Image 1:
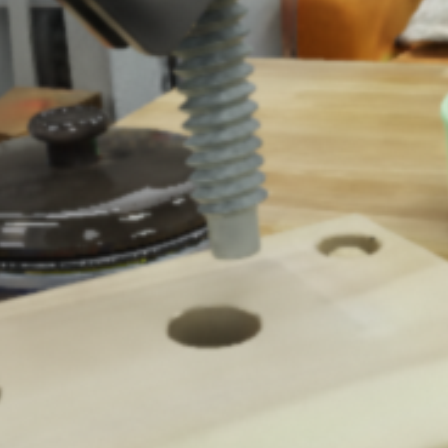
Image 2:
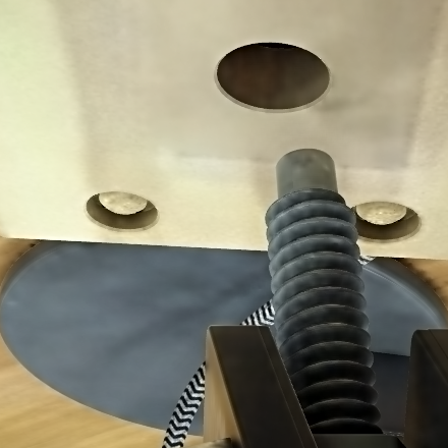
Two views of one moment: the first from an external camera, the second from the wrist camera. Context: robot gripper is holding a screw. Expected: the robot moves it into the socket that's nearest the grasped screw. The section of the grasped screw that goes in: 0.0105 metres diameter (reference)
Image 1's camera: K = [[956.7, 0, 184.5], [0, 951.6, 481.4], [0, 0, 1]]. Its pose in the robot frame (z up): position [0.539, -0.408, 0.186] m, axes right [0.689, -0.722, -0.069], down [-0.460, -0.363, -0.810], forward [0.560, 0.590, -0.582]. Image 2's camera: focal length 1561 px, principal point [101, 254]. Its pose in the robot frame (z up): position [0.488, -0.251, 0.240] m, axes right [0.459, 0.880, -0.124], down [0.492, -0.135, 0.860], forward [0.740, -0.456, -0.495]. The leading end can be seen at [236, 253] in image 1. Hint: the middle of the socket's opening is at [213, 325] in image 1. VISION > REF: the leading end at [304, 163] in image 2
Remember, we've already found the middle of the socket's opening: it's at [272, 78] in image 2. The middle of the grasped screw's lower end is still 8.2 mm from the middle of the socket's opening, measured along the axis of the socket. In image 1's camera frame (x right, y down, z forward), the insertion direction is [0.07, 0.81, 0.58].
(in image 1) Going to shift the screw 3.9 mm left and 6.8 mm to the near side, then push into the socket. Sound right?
No. Tilt the screw's back end 5 degrees right and 7 degrees to the near side, pivoting on its leading end. Then make that move, and push it straight in.
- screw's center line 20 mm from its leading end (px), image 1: [219, 113]
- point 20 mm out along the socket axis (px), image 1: [206, 193]
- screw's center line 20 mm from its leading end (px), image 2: [319, 301]
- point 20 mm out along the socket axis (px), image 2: [261, 214]
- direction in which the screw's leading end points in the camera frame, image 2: [-0.02, -0.85, 0.53]
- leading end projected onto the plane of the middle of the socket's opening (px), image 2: [308, 110]
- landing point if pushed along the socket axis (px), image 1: [238, 304]
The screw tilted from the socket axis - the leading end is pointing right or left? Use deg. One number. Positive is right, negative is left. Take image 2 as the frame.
-8
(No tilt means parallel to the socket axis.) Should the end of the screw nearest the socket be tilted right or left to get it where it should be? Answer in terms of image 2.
right
